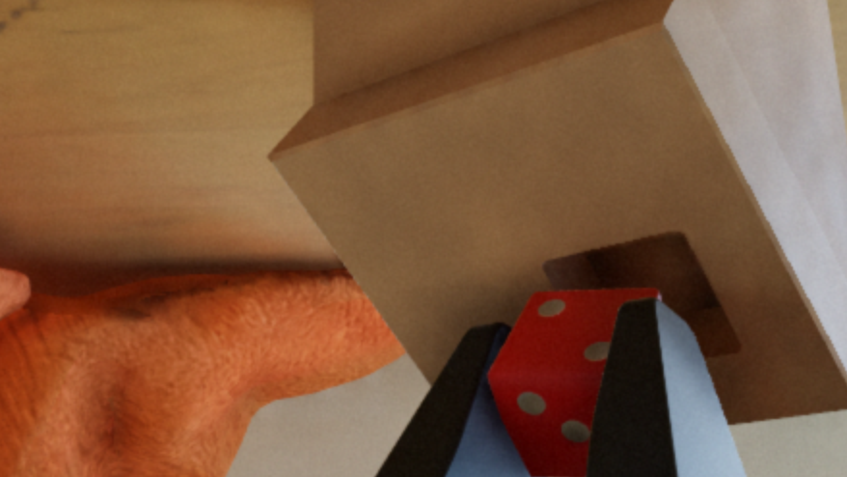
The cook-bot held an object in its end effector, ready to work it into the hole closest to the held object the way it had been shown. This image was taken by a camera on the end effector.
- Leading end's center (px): (607, 339)
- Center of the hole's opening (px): (640, 306)
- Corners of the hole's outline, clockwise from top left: (534, 263), (680, 229), (749, 350), (605, 375)
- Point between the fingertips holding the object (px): (587, 318)
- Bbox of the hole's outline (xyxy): [534, 229, 749, 375]
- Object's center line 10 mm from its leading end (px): (582, 398)
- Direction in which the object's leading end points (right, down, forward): [0.30, -0.47, 0.83]
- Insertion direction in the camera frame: [0.31, -0.54, 0.79]
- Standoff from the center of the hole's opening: 0.002 m
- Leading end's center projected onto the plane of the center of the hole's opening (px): (613, 324)

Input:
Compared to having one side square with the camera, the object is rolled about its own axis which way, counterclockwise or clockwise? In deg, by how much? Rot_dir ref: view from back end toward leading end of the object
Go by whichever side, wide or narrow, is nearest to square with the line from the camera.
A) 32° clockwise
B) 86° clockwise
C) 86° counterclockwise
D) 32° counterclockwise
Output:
D

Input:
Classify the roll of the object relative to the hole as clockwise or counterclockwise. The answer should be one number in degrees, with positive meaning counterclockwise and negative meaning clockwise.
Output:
-13

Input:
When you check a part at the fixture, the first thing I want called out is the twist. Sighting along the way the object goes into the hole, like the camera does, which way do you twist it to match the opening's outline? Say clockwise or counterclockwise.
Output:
counterclockwise

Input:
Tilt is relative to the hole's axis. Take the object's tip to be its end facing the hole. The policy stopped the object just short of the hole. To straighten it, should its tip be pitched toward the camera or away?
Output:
Its tip should be pitched toward the camera.

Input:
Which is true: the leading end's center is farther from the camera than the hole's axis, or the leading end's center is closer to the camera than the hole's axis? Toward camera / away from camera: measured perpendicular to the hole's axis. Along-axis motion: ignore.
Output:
Farther

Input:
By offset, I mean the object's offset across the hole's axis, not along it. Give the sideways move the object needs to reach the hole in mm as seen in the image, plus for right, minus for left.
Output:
+2 mm

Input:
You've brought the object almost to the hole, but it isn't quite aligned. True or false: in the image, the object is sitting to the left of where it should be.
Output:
True
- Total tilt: 5°
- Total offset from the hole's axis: 0.005 m
